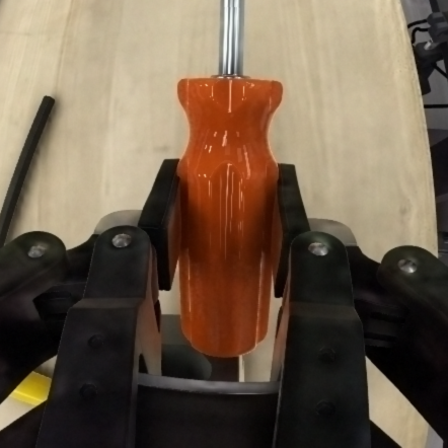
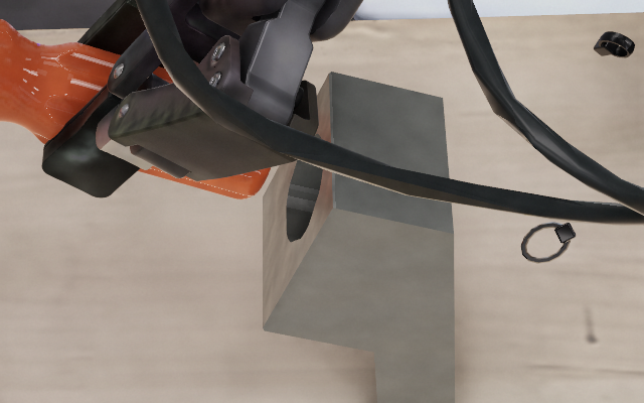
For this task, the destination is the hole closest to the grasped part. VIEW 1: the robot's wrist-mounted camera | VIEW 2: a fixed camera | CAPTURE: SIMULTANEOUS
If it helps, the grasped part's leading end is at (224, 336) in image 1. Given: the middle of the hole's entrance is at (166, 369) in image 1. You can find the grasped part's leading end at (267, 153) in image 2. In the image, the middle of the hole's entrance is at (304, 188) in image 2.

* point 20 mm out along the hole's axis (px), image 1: (157, 323)
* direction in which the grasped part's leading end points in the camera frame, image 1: [-0.02, 0.98, 0.19]
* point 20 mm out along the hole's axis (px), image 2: (234, 172)
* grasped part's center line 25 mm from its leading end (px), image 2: (183, 128)
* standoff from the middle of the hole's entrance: 6.6 mm
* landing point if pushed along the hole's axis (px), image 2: (289, 158)
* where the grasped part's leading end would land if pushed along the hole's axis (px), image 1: (225, 350)

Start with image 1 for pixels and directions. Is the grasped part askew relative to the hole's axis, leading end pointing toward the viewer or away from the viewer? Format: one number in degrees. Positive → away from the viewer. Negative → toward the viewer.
2

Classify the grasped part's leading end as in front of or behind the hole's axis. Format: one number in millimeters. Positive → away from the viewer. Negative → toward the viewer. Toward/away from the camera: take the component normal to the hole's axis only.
7.5

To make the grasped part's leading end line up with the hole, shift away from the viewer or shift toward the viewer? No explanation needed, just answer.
toward

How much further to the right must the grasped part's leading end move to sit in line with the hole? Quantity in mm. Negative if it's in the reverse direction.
-21.2

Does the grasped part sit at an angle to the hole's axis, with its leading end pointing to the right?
no

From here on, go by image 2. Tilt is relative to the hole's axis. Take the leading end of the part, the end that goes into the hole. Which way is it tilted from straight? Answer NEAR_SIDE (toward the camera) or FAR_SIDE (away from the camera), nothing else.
NEAR_SIDE

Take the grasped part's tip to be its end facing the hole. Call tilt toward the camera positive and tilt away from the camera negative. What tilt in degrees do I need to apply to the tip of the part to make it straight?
-2°
